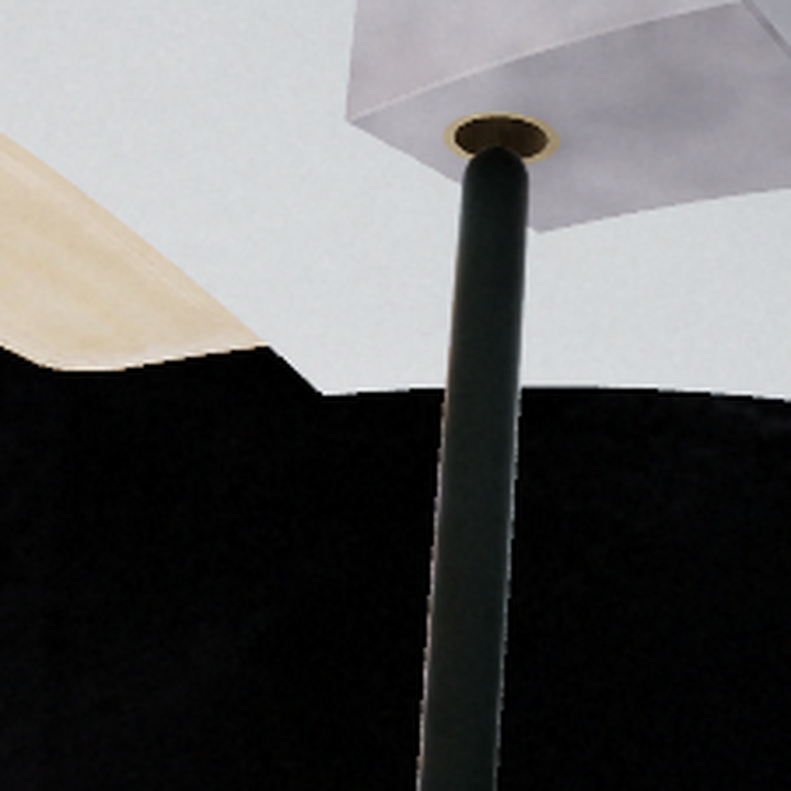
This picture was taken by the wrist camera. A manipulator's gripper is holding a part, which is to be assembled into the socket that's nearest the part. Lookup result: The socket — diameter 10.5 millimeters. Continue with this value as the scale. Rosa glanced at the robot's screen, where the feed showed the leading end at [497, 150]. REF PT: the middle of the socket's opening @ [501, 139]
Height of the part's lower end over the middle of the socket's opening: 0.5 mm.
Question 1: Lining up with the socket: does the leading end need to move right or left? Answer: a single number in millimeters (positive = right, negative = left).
0
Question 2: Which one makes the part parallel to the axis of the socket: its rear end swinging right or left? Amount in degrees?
Right, 1 degree
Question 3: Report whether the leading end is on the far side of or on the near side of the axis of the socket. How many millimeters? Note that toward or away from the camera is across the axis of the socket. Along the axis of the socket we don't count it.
Far side, 2 mm
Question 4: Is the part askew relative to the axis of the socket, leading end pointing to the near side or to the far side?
Far side
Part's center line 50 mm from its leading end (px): [476, 486]
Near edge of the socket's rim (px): [502, 116]
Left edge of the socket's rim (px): [453, 137]
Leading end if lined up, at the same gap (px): [500, 141]
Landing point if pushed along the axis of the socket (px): [498, 147]
